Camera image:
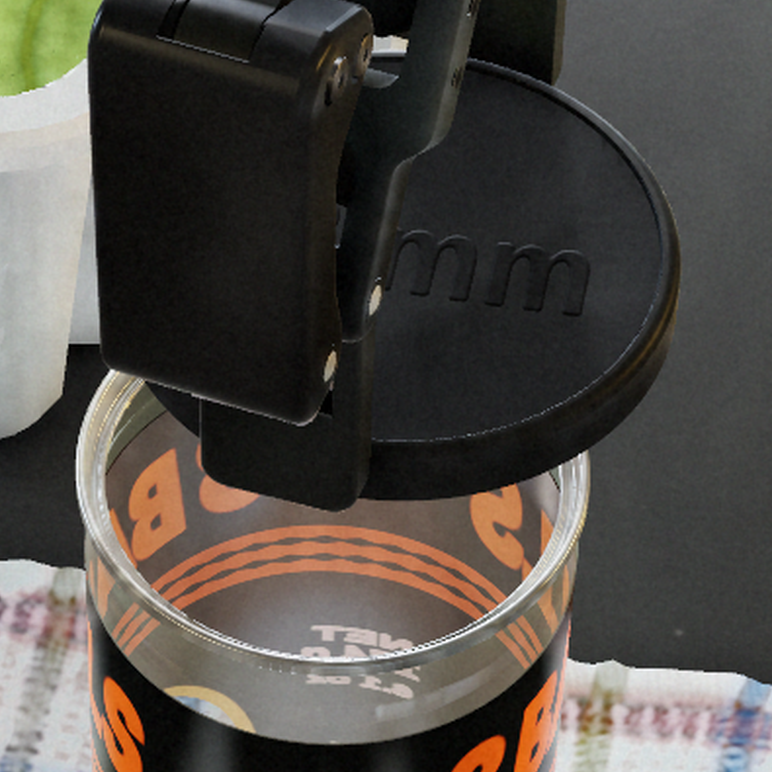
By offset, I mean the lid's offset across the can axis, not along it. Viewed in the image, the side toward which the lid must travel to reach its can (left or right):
Left
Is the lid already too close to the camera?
No
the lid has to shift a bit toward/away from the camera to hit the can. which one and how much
toward, 4 mm
